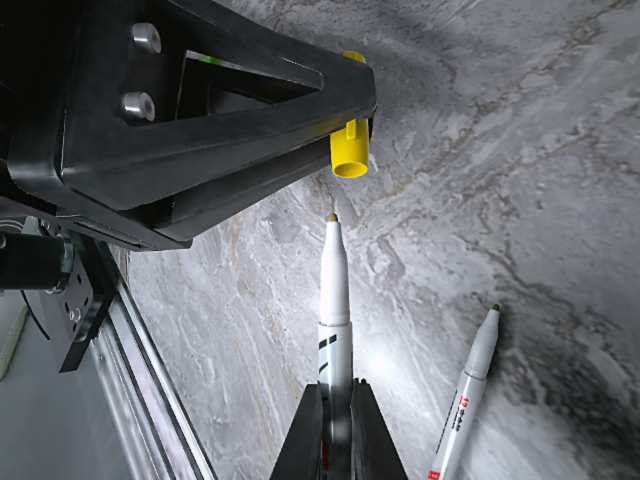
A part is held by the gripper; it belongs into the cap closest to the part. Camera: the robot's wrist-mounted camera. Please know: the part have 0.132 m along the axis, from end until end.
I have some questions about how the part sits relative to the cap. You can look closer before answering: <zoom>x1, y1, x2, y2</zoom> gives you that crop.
<zoom>210, 110, 430, 330</zoom>
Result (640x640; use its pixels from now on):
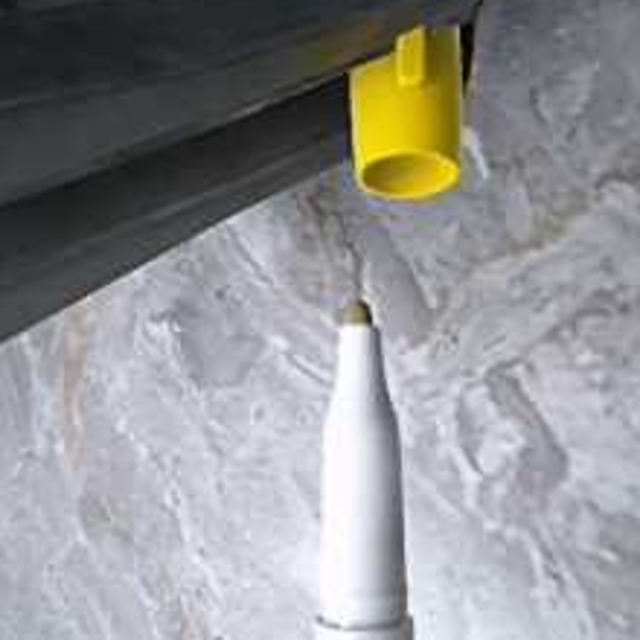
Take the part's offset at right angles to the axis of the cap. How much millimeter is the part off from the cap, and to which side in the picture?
5.2 mm to the left
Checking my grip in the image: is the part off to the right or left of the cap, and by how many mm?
Left, 5.2 mm
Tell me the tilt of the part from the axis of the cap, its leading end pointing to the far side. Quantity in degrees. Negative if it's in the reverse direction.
-12.4
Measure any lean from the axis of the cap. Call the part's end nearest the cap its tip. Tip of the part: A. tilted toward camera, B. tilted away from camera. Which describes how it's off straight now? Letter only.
A
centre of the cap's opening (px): [407, 176]
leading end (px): [359, 299]
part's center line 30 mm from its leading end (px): [364, 594]
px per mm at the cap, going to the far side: 4.3
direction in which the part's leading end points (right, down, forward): [-0.01, -1.00, 0.03]
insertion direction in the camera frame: [0.00, -0.97, 0.25]
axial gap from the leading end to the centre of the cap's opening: 13.7 mm
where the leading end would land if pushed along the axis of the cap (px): [358, 176]
